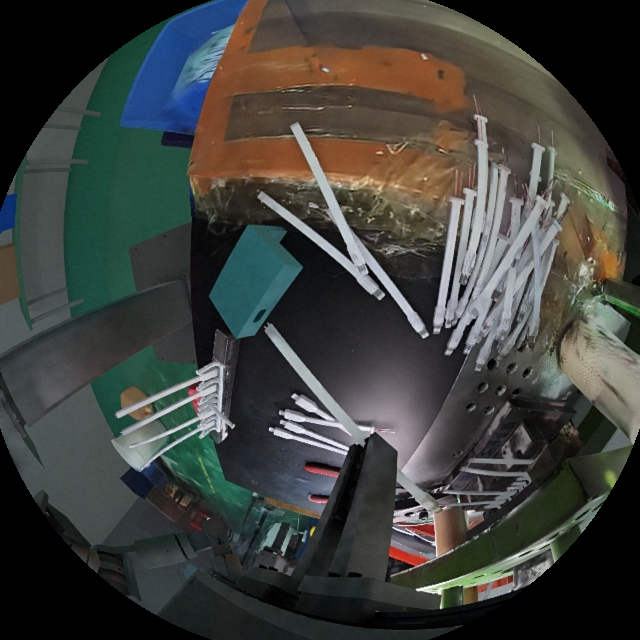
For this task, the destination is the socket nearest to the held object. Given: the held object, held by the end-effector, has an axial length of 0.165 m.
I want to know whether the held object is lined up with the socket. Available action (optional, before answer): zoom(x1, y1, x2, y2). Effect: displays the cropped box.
zoom(220, 280, 320, 380)
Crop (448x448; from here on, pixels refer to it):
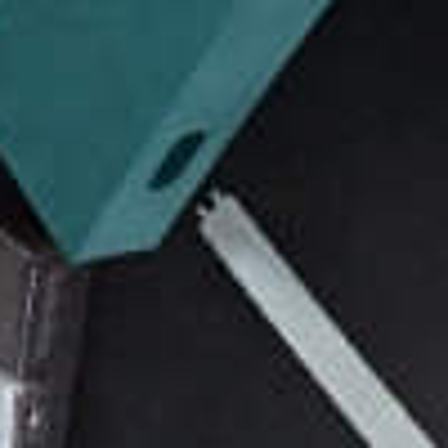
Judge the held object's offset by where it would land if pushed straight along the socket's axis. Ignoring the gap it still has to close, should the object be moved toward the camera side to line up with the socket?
Yes
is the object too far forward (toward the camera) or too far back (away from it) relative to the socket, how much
too far back, 2.2 mm
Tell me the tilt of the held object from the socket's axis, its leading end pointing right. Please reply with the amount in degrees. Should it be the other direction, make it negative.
-1
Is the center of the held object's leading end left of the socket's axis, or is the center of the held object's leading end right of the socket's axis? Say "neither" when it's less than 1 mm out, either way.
neither
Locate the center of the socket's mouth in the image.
(176, 161)
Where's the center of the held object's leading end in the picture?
(206, 200)
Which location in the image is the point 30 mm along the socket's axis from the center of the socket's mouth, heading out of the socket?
(314, 338)
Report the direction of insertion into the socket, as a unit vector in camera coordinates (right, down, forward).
[-0.64, -0.71, 0.29]
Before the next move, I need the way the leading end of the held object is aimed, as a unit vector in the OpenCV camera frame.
[-0.66, -0.73, 0.20]
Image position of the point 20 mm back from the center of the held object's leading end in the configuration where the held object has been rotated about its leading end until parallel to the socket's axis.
(297, 317)
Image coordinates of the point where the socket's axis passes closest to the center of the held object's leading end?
(202, 194)
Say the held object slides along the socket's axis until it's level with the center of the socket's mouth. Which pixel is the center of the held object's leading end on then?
(181, 167)
